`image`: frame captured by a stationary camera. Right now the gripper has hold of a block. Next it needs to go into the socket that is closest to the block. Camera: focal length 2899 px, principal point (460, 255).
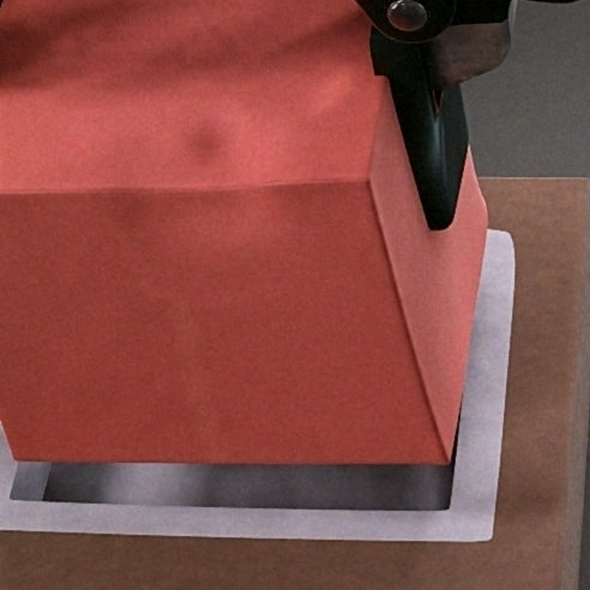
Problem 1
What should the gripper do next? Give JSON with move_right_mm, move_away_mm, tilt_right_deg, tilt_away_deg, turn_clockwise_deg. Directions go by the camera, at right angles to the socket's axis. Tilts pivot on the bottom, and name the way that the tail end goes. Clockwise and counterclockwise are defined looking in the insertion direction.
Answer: {"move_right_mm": -2.3, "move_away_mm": 4.2, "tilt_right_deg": 4, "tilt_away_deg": 1, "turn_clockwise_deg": -3}
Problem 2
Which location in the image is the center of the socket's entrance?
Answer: (254, 370)
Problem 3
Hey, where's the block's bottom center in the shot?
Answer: (264, 328)
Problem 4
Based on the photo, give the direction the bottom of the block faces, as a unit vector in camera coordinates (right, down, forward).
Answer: [0.12, 0.76, 0.64]
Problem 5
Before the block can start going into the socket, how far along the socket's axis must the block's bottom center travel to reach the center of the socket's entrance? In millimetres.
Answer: 11.7 mm
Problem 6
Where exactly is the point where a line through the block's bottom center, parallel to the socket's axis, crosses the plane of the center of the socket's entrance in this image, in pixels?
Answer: (270, 386)
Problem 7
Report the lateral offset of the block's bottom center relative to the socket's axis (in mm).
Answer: 4.8 mm
